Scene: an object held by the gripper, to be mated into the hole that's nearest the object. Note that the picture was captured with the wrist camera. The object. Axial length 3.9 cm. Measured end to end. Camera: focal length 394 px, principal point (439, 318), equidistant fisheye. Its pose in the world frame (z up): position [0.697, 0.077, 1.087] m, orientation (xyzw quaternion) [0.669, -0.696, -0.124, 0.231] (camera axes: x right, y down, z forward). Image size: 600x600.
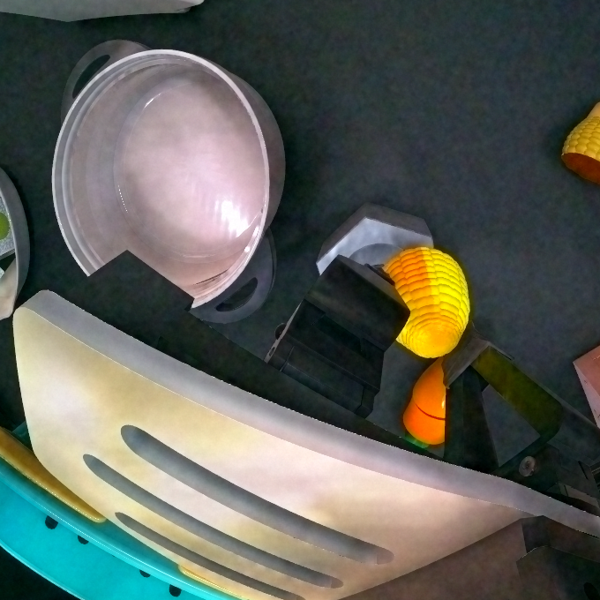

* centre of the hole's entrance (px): (380, 280)
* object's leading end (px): (420, 282)
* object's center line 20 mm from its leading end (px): (427, 311)
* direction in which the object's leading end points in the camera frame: [-0.18, -0.63, 0.75]
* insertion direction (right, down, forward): [-0.16, -0.48, 0.86]
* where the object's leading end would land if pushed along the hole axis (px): (415, 264)

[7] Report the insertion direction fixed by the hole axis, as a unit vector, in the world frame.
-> [0.00, 0.00, -1.00]

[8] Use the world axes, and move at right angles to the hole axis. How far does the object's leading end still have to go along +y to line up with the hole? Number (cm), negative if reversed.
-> 1.68

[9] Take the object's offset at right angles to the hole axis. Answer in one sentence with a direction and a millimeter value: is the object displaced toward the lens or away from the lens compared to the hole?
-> It is displaced 5.4 mm toward the lens.

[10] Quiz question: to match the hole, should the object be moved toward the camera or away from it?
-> Away from it

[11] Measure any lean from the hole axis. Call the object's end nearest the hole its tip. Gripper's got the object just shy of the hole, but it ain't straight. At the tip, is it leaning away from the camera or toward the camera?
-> Toward

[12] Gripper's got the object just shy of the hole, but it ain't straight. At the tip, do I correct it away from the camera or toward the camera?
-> Away

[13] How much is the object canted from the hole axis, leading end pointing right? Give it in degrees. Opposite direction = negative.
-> 0

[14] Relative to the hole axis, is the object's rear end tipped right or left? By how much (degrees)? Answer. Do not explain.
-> 0°

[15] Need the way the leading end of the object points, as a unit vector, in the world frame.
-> [0.19, 0.03, -0.98]
